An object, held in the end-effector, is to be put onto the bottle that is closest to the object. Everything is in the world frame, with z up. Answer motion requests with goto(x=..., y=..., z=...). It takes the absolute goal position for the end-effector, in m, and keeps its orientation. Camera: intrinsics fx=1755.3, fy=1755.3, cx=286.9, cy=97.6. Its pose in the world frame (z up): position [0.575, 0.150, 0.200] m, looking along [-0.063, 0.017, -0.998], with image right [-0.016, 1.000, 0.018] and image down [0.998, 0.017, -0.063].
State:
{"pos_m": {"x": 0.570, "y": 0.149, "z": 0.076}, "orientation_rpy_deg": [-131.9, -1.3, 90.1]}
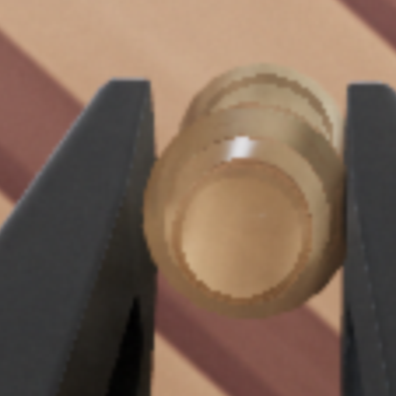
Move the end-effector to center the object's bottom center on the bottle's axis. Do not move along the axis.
goto(x=0.566, y=0.150, z=0.076)
